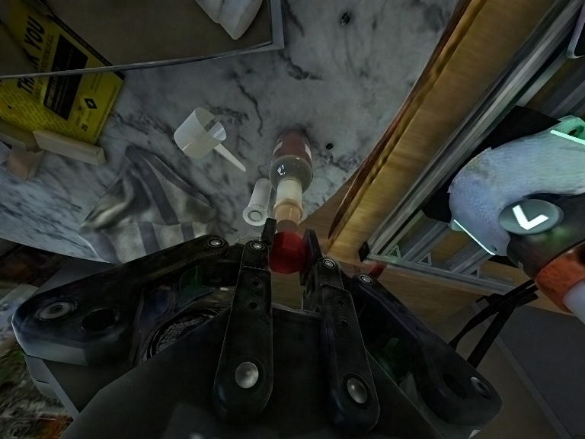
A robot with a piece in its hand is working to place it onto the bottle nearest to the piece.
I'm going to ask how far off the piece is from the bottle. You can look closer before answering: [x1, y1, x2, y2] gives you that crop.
[230, 180, 330, 280]
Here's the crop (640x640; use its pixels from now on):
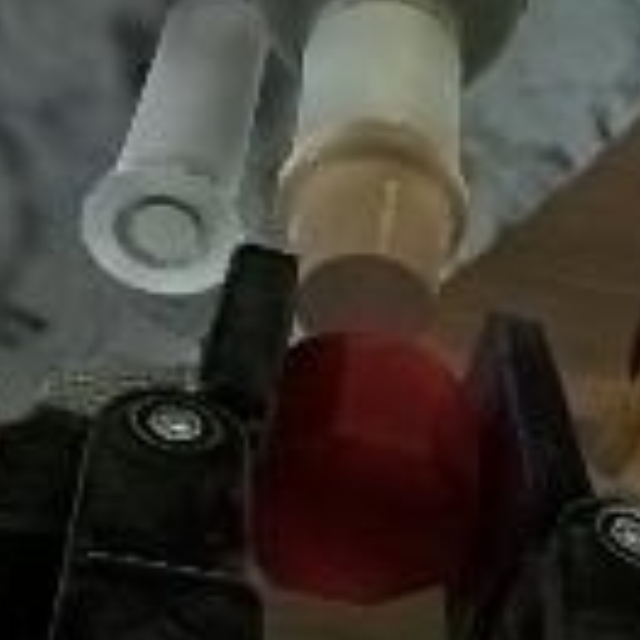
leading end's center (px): [361, 418]
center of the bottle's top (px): [363, 308]
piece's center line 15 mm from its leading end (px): [349, 528]
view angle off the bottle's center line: 43°
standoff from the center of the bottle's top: 26.5 mm
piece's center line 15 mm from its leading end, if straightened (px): [353, 535]
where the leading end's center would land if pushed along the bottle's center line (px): [372, 255]
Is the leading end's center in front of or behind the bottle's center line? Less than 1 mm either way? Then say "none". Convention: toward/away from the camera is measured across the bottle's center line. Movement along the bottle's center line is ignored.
in front
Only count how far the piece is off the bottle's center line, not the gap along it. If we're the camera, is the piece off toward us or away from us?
toward us
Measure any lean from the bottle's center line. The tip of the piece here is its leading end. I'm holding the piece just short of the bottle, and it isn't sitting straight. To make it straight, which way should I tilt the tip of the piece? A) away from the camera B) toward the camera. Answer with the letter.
B
